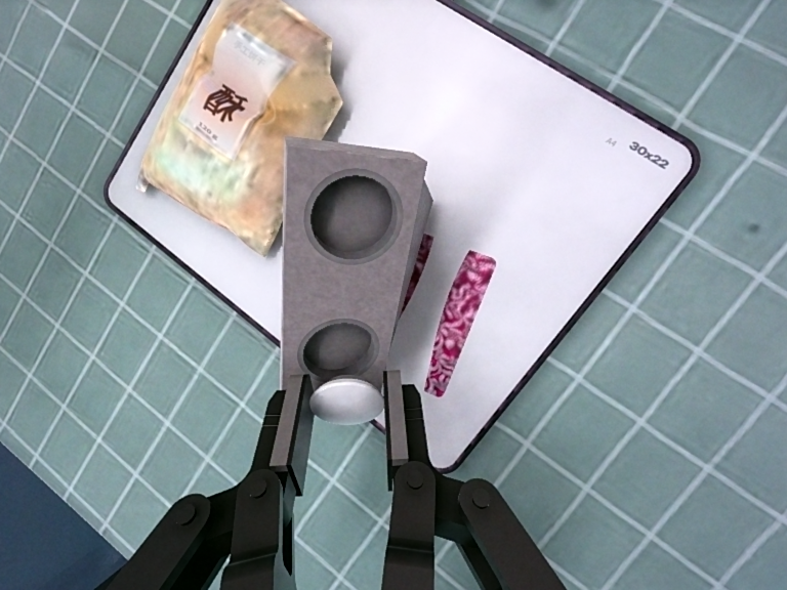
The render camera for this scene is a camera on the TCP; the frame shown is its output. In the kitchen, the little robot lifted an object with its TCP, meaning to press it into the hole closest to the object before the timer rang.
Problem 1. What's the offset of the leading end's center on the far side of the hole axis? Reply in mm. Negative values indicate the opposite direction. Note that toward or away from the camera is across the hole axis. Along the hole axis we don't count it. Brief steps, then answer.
Leading end at (348, 389), hole at (339, 352)
Gap along the axis ≈ 13.2 mm
Pushed straight in, it lands at (343, 367)
Its miss has a component of 15.1 px to the far side
Scale that way ≈ 1.75 px/mm
Offset = 15.1 / 1.75 = 8.6 mm
Answer: 8.6
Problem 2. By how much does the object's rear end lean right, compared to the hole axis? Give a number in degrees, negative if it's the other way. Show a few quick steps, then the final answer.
Leading end at (348, 389)
10 mm back along its center line: (347, 411)
If it were straight, that would be at (352, 407)
The difference has a component of 6.1 px left
At about 2.64 px/mm, that's 6.1 / 2.64 = 2.3 mm
Its rear end leans asin(2.3 / 10) = 13° that way, so its leading end points right
Answer: -13
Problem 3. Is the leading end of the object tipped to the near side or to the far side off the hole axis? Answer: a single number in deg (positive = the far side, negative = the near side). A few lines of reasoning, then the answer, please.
Leading end at (348, 389)
10 mm back along its center line: (347, 411)
If it were straight, that would be at (352, 407)
The difference has a component of 2.5 px to the far side
At about 1.75 px/mm, that's 2.5 / 1.75 = 1.4 mm
Its rear end leans asin(1.4 / 10) = 8° that way, so its leading end points to the near side
Answer: -8
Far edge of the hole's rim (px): (345, 377)
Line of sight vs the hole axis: 41°
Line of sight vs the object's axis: 56°
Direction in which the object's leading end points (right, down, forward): [-0.05, -0.67, 0.74]
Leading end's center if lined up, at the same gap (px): (344, 374)
